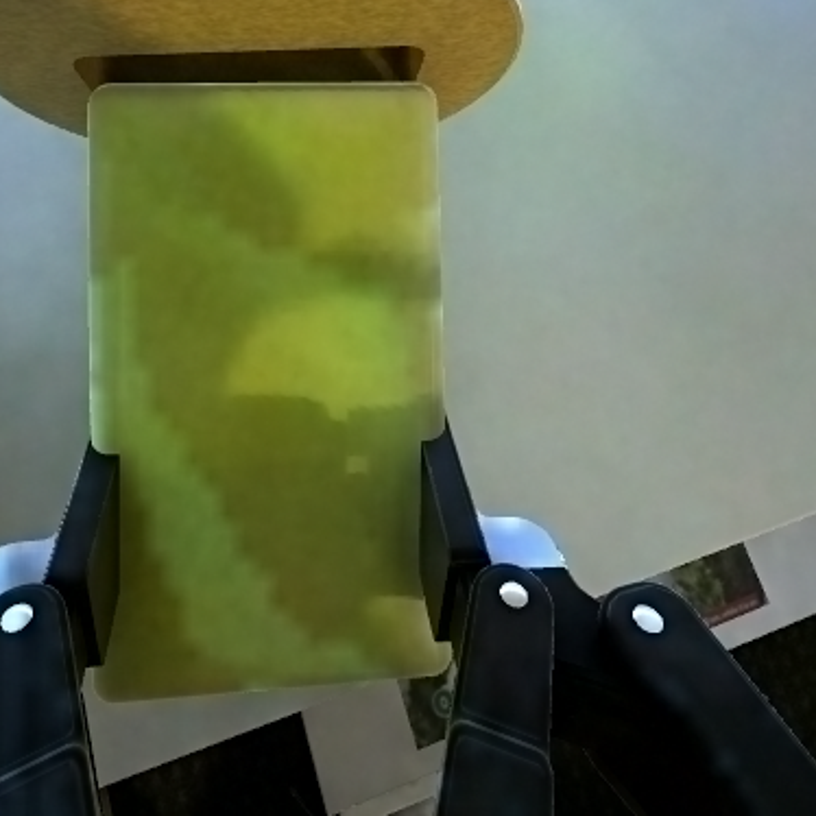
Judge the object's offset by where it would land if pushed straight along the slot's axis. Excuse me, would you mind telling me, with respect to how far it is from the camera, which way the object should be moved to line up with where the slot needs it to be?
Farther from the camera
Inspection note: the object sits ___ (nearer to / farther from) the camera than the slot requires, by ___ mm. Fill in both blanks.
Nearer to, 2.1 mm
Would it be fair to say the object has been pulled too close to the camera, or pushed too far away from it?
pulled
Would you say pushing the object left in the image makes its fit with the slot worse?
No
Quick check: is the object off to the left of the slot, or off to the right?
It's off to the right.
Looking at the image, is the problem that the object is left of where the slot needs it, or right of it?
It's right of it.
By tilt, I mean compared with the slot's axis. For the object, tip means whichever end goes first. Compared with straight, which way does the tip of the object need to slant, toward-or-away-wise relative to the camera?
Away from the camera
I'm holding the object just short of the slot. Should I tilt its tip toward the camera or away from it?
Away from the camera.
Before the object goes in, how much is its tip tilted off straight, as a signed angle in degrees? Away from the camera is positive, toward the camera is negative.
-13.3°
